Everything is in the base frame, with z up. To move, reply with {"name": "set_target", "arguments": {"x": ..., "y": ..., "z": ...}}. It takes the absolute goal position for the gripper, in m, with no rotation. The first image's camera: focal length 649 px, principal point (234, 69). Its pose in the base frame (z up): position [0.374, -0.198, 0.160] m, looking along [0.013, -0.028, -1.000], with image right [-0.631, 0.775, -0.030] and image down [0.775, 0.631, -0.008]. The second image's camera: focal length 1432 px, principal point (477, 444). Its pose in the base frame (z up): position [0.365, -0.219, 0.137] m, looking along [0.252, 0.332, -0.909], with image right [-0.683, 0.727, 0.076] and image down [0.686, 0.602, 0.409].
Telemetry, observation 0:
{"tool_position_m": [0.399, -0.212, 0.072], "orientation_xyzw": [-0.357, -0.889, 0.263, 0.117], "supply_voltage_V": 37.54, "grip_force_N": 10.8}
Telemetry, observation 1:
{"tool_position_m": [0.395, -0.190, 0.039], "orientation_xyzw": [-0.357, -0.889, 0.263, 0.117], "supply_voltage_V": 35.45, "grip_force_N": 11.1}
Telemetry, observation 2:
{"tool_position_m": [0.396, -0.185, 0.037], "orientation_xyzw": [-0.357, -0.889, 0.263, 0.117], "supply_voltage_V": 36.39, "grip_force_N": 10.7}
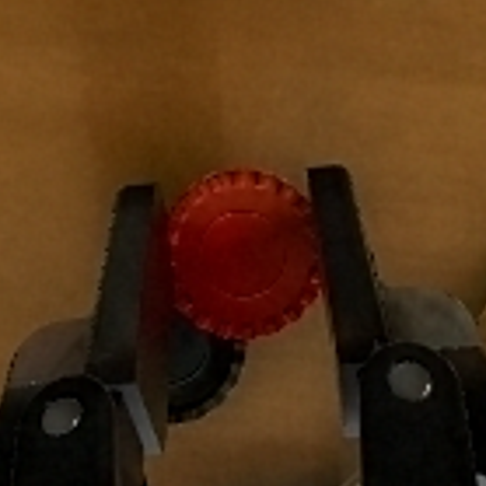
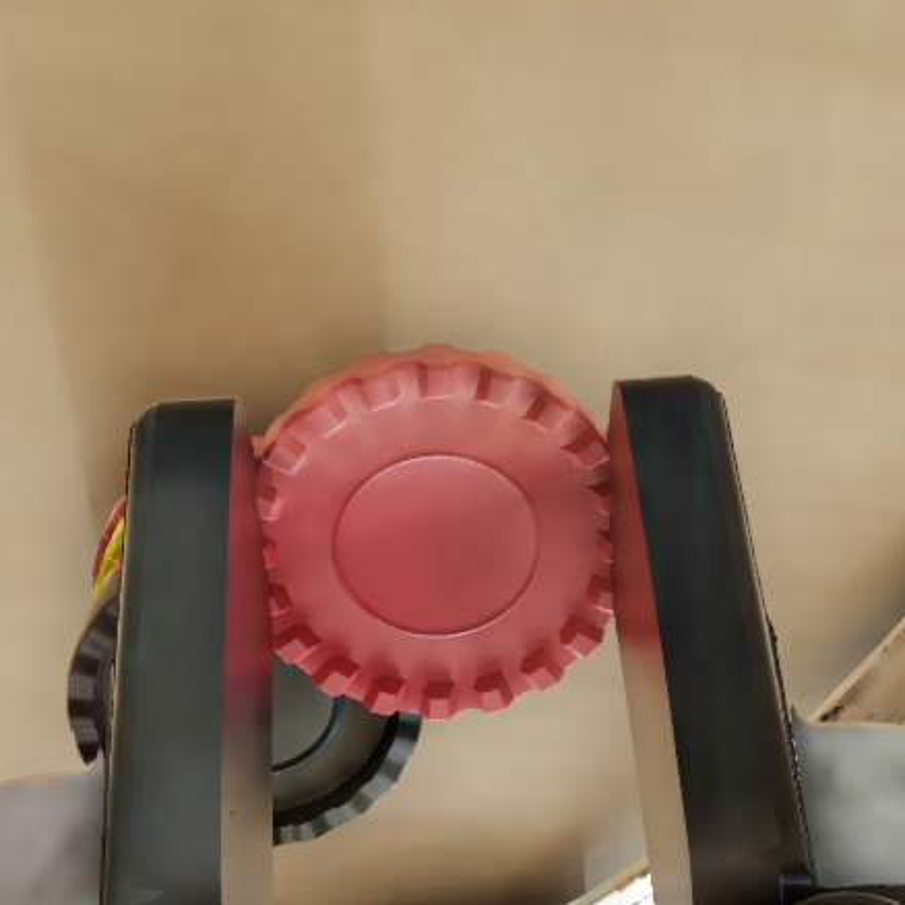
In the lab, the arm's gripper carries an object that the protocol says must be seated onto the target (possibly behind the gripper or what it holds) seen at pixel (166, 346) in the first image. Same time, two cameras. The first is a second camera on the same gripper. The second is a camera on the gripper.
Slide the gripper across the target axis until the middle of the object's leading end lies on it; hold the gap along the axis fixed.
{"name": "set_target", "arguments": {"x": 0.422, "y": -0.184, "z": 0.037}}
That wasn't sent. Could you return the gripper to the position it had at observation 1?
{"name": "set_target", "arguments": {"x": 0.395, "y": -0.190, "z": 0.039}}
